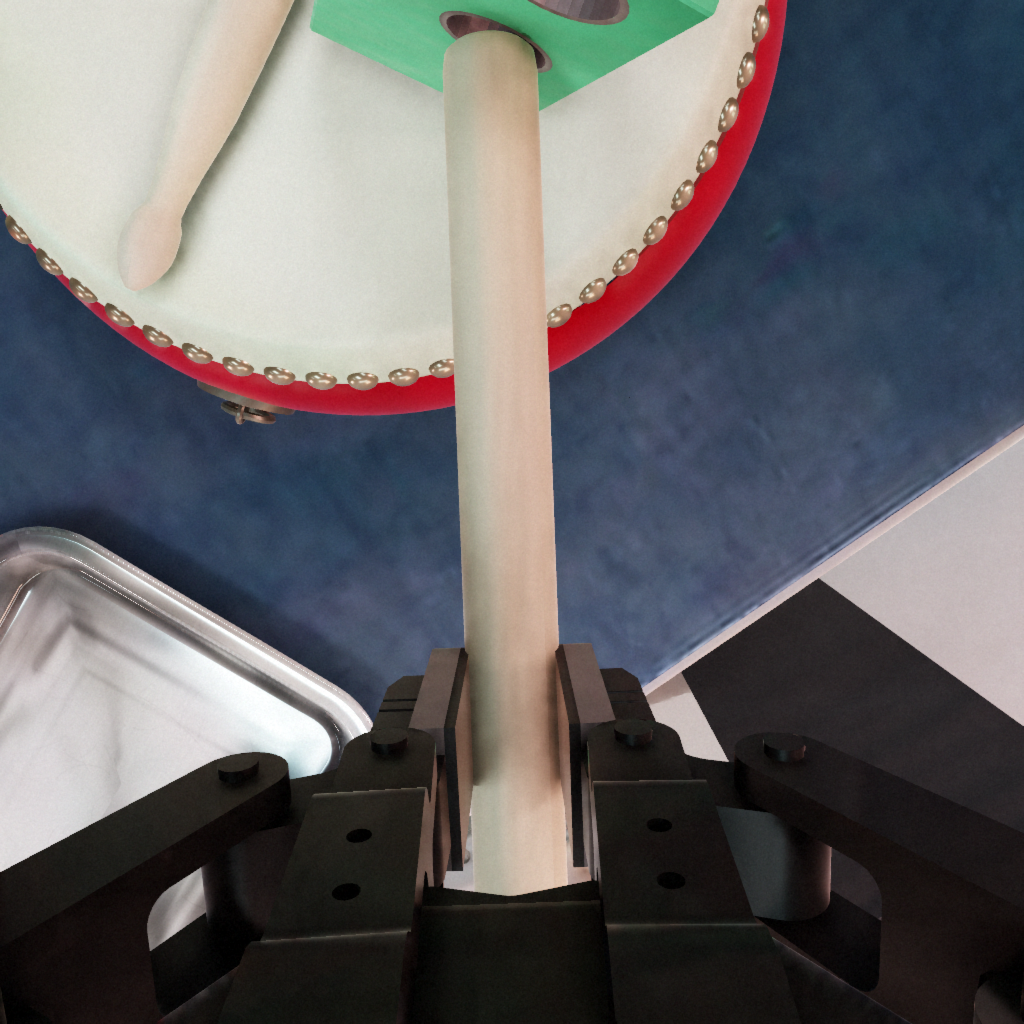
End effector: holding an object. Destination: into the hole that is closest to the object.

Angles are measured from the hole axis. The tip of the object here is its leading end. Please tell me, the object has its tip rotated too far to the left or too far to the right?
Too far to the left.
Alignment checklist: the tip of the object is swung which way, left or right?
left
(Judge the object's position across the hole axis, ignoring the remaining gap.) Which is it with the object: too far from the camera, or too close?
Too close to the camera, 7.0 mm.
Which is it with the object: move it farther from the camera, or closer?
Move it farther from the camera, 7.0 mm.
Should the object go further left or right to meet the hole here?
right
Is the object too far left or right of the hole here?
left
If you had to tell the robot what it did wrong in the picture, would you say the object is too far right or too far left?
I'd say it's too far left.
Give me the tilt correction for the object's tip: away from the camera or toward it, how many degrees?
Toward the camera, 13°
